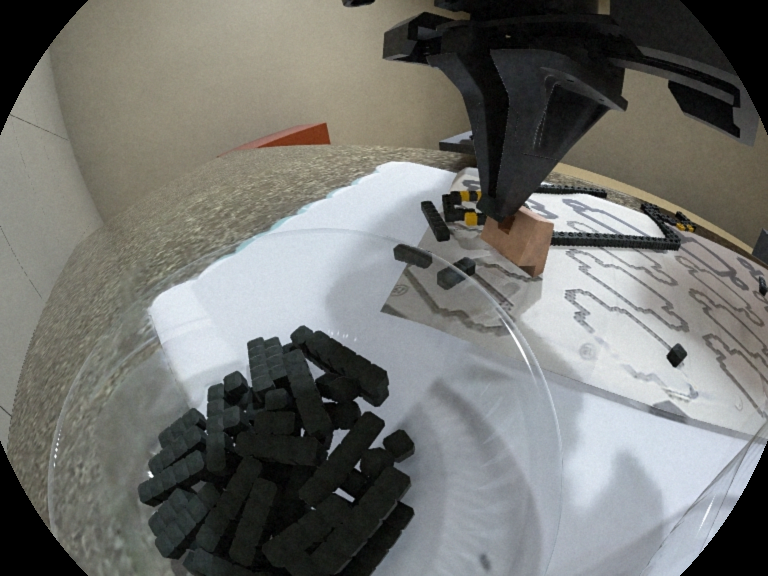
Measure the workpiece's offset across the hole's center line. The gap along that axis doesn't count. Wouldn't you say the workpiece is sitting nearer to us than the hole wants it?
No

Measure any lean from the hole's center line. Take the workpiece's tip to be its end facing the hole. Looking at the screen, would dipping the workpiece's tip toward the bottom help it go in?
No

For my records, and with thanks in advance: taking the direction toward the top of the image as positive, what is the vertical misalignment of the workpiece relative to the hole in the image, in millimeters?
+3.7 mm

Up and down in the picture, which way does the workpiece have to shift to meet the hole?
Down
